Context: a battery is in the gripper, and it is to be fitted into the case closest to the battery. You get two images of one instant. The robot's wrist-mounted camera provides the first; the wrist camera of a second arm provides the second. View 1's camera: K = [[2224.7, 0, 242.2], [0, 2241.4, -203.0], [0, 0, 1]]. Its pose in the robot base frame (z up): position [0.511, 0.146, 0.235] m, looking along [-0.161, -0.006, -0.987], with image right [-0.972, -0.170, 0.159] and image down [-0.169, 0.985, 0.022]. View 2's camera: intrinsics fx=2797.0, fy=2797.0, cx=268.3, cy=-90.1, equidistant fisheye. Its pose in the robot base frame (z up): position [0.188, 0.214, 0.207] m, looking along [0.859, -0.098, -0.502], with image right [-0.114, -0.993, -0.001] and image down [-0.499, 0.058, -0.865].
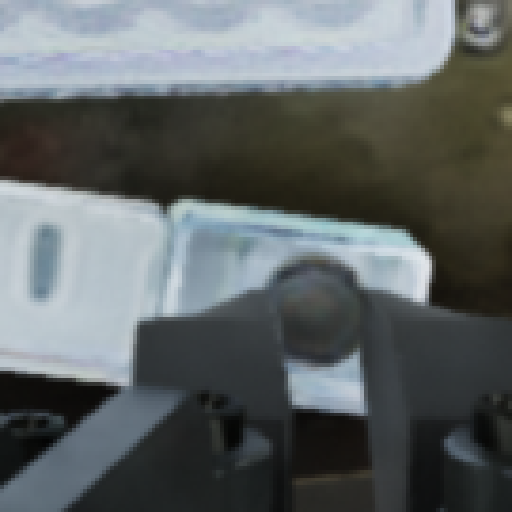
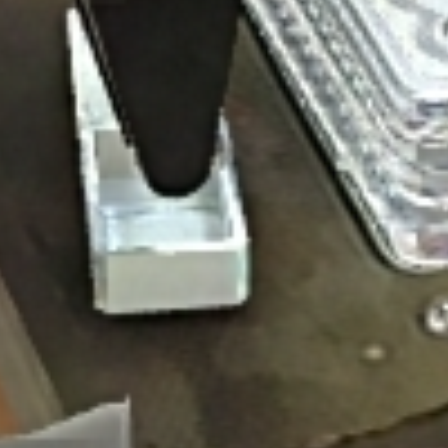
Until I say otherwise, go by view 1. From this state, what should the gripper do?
Swing the battery's back end 8.3 degrees right and 3.8 degrees up in the image, pivoting on its leading end. Shift the battery 1.5 mm left and 2.0 mm down in the image. Then slide it straight in.
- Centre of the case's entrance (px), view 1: (293,317)
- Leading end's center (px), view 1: (313,305)
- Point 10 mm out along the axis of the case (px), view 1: (311,343)
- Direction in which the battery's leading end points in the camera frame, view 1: [-0.02, -0.09, 1.00]
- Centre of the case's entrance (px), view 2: (161,183)
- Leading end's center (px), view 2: (180,168)
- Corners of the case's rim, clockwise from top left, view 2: (91,129), (215,121), (236,240), (104,249)
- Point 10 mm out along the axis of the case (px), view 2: (160,115)
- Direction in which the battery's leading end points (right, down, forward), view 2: [0.11, 0.91, 0.39]
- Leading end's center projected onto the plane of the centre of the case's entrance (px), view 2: (181,188)
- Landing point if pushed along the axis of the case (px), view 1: (308,298)
